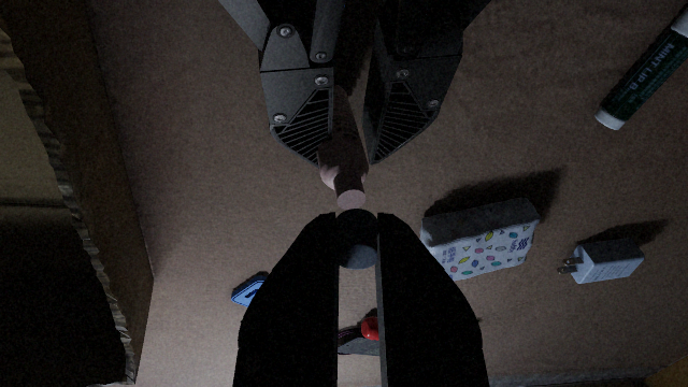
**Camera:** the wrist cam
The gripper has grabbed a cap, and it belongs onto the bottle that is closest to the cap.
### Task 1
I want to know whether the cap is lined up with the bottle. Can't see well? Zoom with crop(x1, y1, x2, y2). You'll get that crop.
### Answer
crop(300, 140, 440, 280)
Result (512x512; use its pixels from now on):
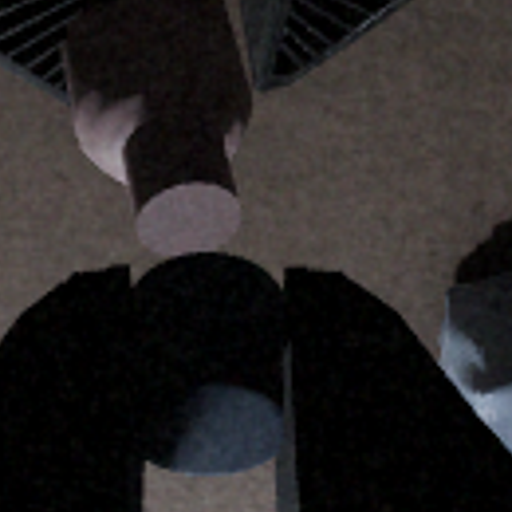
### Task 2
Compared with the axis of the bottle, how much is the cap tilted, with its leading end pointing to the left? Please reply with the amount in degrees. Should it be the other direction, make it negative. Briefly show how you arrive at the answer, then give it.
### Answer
Leading end at (206, 302)
10 mm back along its center line: (207, 386)
If it were straight, that would be at (226, 385)
The difference has a component of 18.2 px to the left
At about 11.09 px/mm, that's 18.2 / 11.09 = 1.6 mm
Its back end leans asin(1.6 / 10) = 9° that way, so its leading end points to the right
So: -9
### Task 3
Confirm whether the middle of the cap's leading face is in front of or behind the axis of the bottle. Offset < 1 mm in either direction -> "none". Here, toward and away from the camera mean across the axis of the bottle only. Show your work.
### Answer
Leading end at (206, 302), bottle at (189, 221)
Gap along the axis ≈ 18.2 mm
Pushed straight on, it lands at (174, 170)
Its miss has a component of 53.3 px toward the viewer
Scale that way ≈ 6.56 px/mm
Offset = 53.3 / 6.56 = 8.1 mm
So: in front
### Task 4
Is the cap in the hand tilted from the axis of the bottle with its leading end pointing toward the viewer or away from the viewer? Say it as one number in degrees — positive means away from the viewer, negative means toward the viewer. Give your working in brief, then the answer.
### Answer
If it were straight, the cap would be seen about 50° from end-on
It's seen about 49° from end-on
Its back end leans 50 - 49 = 1° toward the viewer, so its leading end points away from the viewer
So: 1
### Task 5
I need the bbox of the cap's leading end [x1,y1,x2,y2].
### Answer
[126, 247, 285, 352]
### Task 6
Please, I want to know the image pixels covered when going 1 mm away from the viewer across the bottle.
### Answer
6.3
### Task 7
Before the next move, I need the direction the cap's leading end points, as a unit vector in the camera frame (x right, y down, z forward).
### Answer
[0.01, -0.71, 0.71]
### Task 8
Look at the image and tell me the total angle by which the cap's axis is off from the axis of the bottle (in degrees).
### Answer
10
